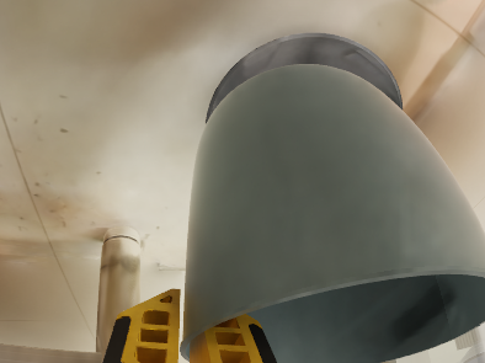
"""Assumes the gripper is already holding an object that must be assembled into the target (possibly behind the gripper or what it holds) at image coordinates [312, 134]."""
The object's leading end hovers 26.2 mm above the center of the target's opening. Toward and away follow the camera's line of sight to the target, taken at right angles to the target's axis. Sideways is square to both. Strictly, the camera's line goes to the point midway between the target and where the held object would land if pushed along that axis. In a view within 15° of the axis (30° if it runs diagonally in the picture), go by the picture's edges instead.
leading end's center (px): (301, 154)
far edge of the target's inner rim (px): (340, 192)
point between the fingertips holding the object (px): (186, 297)
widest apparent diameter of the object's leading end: 194 px
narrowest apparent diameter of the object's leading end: 149 px
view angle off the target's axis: 42°
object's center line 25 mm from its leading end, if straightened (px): (312, 176)
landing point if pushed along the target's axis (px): (291, 134)
